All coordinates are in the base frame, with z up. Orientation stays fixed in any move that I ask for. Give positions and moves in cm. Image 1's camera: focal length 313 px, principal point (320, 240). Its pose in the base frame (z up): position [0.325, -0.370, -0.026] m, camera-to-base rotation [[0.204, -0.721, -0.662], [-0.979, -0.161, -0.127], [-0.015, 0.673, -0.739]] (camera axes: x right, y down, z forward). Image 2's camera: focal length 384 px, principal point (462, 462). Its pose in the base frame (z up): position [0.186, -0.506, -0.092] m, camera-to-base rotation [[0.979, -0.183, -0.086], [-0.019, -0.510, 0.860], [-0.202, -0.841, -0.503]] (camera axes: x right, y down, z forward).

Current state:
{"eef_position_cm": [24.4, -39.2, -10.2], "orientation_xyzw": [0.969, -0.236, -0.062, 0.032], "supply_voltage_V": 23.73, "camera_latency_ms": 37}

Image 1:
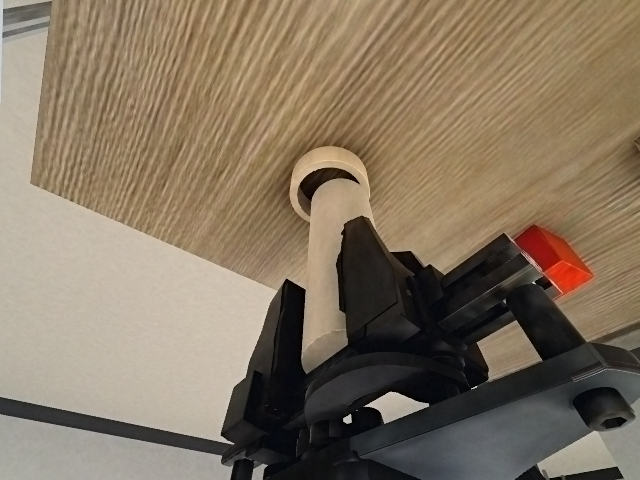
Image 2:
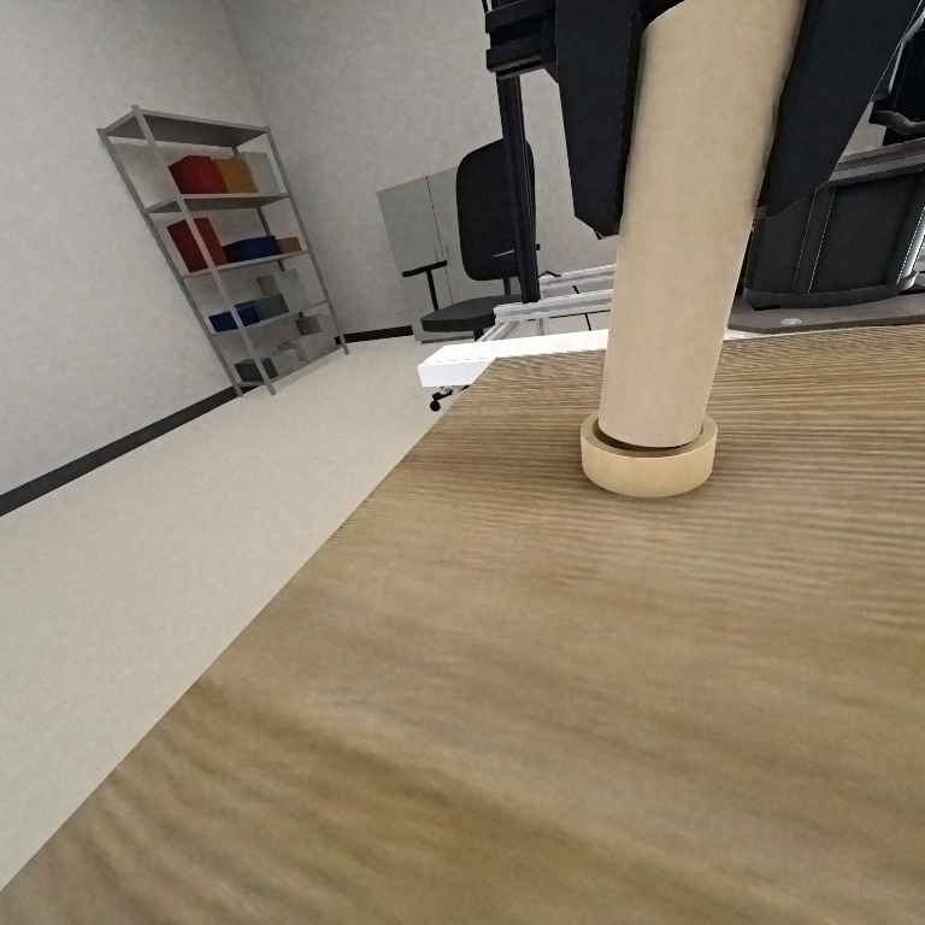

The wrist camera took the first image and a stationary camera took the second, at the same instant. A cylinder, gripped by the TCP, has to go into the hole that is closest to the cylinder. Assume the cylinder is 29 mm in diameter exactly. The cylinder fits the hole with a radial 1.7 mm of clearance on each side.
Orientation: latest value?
[0.969, -0.236, -0.062, 0.032]
